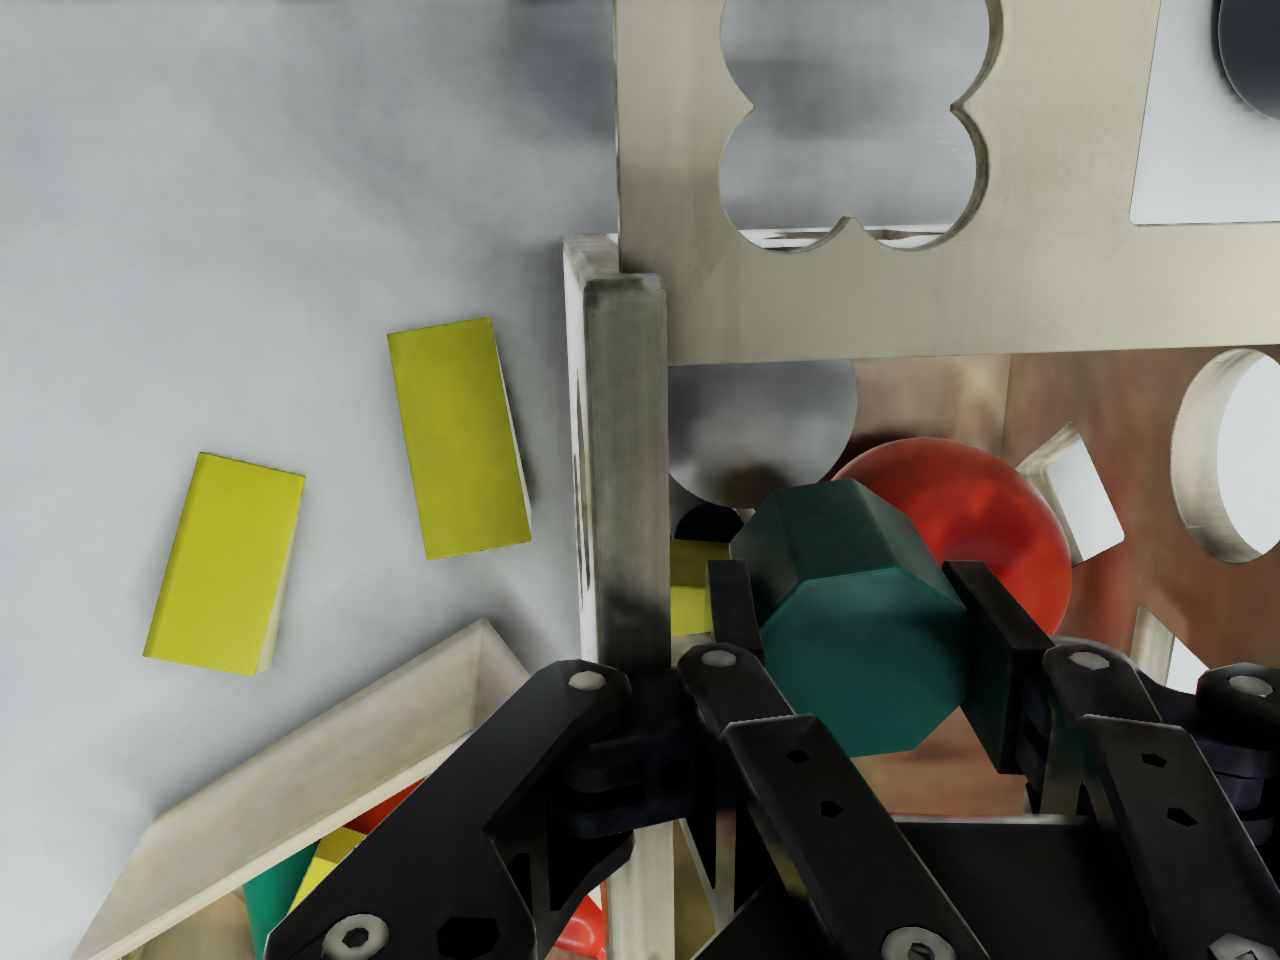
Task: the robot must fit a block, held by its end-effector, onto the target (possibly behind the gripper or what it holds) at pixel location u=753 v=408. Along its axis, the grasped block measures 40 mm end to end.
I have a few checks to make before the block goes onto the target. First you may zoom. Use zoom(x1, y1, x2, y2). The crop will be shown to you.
zoom(530, 170, 1240, 880)
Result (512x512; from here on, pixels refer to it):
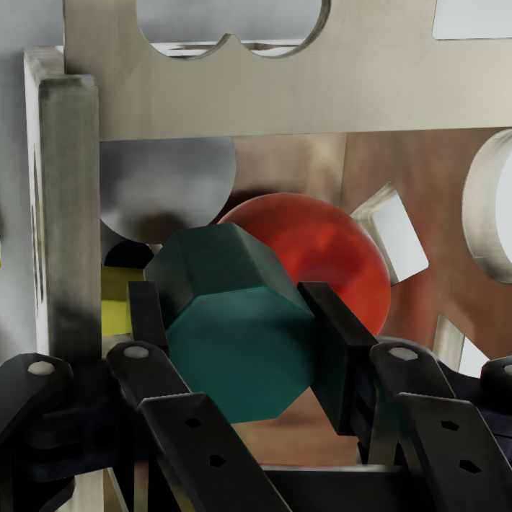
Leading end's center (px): [210, 283]
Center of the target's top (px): [161, 171]
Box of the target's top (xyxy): [84, 94, 236, 243]
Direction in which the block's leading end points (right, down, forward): [0.03, -0.36, 0.93]
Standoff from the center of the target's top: 3.15 cm
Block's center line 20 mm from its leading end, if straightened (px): [232, 312]
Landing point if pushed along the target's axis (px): [183, 246]
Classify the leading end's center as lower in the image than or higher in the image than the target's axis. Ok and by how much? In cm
2.66 cm lower
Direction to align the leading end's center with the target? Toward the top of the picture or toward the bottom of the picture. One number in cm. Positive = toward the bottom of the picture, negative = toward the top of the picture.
-2.66
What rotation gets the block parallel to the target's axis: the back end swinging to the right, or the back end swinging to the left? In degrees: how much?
8° right
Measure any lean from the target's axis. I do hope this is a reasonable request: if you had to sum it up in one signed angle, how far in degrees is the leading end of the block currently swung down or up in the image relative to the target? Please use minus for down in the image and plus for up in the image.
+3°
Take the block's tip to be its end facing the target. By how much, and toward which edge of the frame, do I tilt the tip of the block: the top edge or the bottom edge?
3° toward the bottom edge
